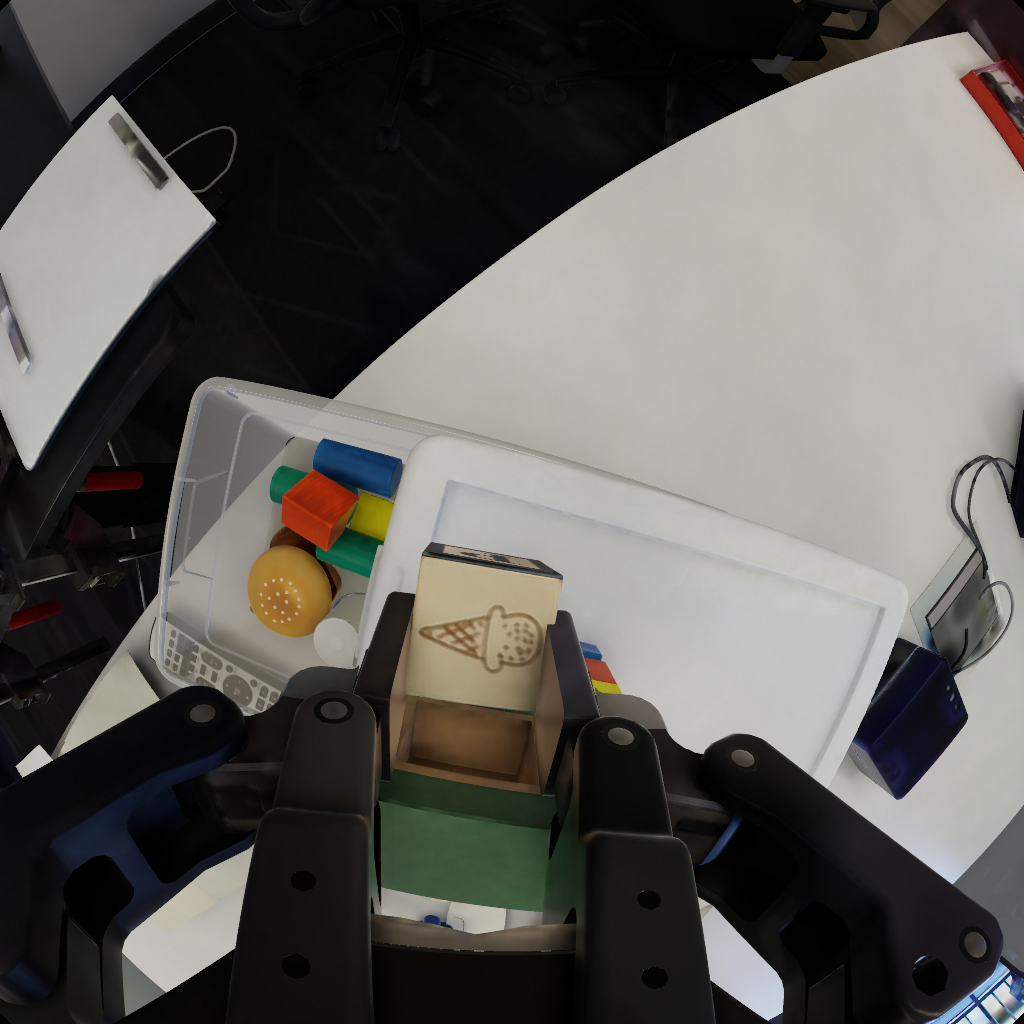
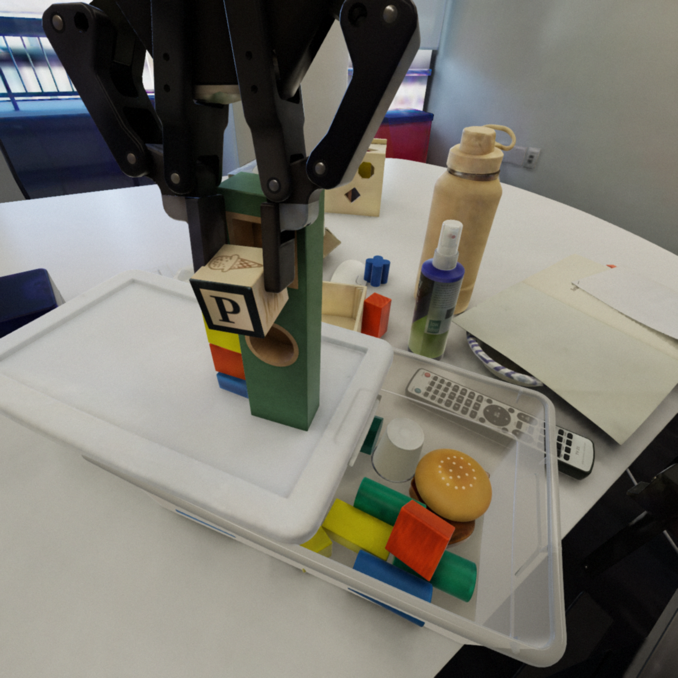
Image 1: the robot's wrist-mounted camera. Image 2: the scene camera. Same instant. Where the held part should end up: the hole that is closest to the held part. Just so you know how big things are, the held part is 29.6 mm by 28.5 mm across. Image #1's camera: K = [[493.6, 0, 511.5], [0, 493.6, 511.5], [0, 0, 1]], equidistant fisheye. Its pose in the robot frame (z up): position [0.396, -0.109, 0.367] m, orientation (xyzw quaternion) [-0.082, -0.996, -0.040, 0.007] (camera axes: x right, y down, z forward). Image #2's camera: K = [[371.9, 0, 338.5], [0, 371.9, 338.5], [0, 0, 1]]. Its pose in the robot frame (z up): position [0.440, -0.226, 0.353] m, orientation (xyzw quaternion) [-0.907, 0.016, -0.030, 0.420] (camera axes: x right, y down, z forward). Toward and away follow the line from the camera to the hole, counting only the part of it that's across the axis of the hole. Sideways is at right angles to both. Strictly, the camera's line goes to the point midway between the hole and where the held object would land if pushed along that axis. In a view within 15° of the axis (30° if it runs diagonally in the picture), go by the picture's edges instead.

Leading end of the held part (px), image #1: x=468, y=683
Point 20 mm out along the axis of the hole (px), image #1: x=486, y=666
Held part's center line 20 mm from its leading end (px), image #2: x=238, y=295
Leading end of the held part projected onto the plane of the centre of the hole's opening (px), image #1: x=459, y=729
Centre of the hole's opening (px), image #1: x=471, y=739
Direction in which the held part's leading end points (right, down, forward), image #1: [-0.18, 0.98, -0.01]
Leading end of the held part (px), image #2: x=257, y=271
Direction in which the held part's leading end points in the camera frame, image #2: [0.29, -0.67, 0.68]
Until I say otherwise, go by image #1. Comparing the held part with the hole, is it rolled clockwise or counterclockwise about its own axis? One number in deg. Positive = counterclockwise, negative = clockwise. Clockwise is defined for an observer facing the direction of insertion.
5
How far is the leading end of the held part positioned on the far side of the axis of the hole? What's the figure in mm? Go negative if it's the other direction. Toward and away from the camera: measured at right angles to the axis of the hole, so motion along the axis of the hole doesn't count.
3.8
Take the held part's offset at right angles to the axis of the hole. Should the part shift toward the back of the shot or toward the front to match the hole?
Toward the front
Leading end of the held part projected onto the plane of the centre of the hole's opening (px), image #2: x=269, y=259
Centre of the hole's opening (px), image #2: x=263, y=251
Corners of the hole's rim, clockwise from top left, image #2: x=231, y=218, x=290, y=229, x=292, y=283, x=239, y=271
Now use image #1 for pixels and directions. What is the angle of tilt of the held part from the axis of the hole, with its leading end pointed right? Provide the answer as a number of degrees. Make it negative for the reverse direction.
1
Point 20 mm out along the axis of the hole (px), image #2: x=244, y=270
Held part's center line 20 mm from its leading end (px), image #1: x=482, y=603
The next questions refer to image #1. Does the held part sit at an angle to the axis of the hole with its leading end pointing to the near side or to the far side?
Near side
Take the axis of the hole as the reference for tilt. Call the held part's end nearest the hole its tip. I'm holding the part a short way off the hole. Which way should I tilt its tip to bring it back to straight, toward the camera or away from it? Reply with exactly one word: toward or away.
away
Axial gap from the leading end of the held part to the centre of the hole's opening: 13.2 mm
